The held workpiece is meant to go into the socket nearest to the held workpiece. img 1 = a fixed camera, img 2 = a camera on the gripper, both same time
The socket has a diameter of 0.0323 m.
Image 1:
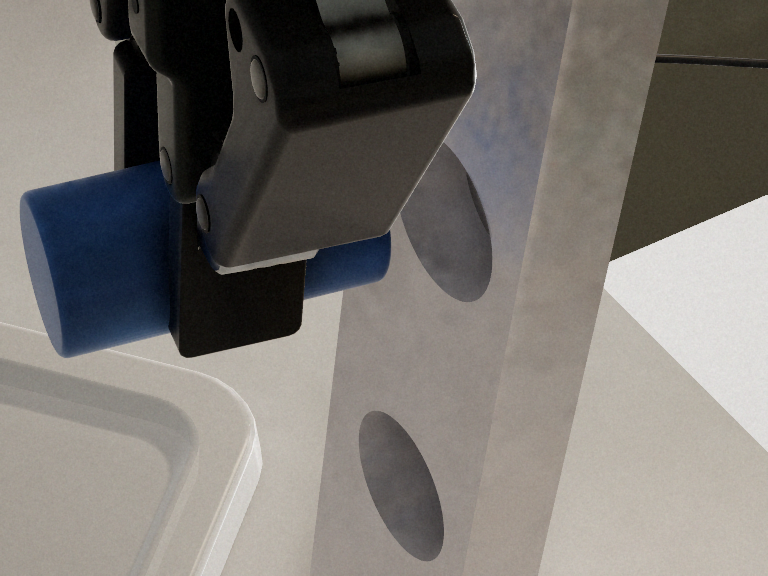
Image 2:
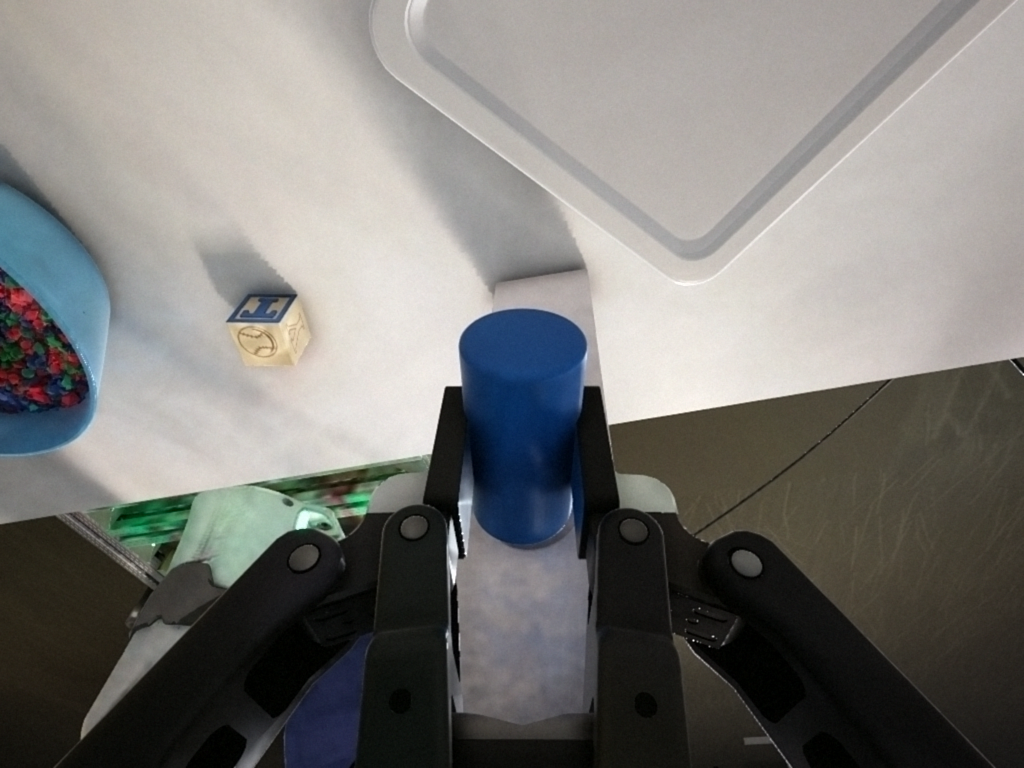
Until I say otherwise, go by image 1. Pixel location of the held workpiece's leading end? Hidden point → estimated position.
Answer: x=364, y=199

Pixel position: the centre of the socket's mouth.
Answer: x=442, y=216

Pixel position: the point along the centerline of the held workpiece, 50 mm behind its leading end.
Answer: x=84, y=265

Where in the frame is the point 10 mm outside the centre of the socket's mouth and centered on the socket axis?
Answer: x=394, y=234

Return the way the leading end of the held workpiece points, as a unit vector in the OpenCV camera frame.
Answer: [0.94, -0.23, 0.26]

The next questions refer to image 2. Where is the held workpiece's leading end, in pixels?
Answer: x=521, y=504

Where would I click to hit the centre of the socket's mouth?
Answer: x=532, y=505

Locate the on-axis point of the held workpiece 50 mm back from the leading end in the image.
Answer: x=522, y=365

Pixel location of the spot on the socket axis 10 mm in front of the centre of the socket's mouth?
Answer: x=527, y=487

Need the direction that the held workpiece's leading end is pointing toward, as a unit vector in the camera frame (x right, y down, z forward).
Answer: [0.01, 0.79, 0.61]

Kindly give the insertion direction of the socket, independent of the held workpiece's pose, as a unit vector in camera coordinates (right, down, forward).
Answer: [0.20, 0.74, 0.64]

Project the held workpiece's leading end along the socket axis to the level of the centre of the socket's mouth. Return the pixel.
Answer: x=532, y=536

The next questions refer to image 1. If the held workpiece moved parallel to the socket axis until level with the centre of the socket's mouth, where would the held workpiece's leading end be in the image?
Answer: x=449, y=169

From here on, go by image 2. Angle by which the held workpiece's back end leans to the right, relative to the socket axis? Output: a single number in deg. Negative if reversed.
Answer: 11

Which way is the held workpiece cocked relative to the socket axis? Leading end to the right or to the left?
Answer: left

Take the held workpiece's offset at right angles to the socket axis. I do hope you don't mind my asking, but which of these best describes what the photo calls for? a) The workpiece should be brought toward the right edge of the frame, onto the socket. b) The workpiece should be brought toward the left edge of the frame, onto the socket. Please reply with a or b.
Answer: a

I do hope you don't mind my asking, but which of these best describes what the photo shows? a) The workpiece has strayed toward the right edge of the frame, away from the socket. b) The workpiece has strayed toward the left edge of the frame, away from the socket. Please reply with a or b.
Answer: b

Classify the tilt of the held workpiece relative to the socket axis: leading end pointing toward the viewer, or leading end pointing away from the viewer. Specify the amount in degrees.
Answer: 0°

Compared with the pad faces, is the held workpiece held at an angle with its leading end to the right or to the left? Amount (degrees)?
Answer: 0°

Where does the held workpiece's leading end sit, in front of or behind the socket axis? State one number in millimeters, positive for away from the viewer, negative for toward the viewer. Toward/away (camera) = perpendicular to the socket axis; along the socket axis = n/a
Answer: -11

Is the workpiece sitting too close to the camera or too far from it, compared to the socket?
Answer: Too close

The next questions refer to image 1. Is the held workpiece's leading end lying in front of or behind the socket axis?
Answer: in front

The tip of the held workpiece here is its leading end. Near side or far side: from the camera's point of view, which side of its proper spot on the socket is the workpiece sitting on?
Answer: Near side
